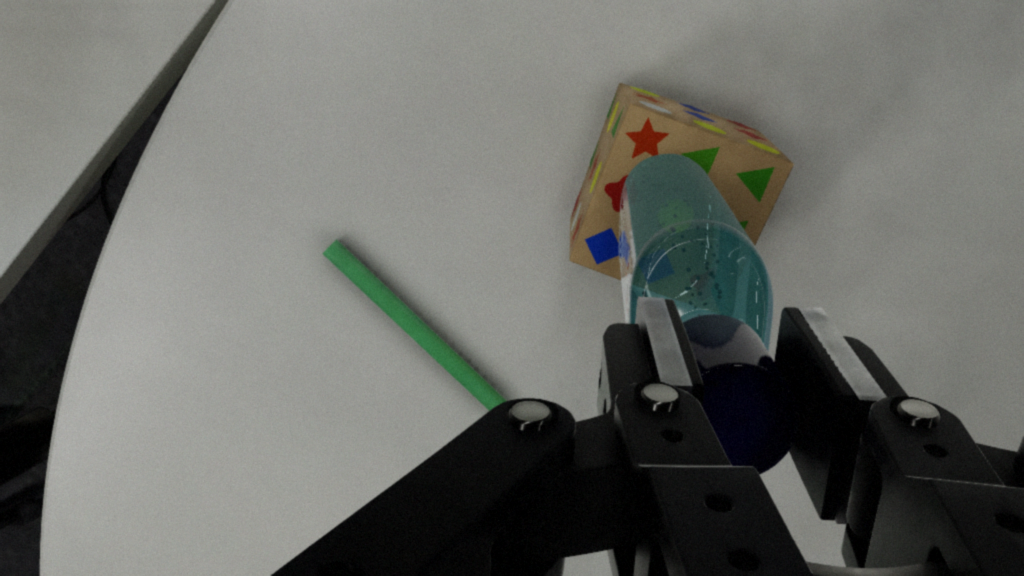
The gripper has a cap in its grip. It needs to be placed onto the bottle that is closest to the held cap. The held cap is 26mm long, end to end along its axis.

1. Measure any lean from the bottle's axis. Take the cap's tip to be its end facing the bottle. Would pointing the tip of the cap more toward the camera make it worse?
No
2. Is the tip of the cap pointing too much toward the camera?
No
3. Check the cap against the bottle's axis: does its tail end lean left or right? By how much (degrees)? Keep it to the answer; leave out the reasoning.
right, 1.4 degrees
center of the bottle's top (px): [705, 346]
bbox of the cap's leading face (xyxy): [656, 313, 766, 414]
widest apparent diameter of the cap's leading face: 112 px
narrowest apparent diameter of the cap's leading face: 100 px
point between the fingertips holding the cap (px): [717, 355]
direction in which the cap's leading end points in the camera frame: [0.08, -0.31, 0.95]
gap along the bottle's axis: 9 mm
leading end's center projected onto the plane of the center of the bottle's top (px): [705, 346]
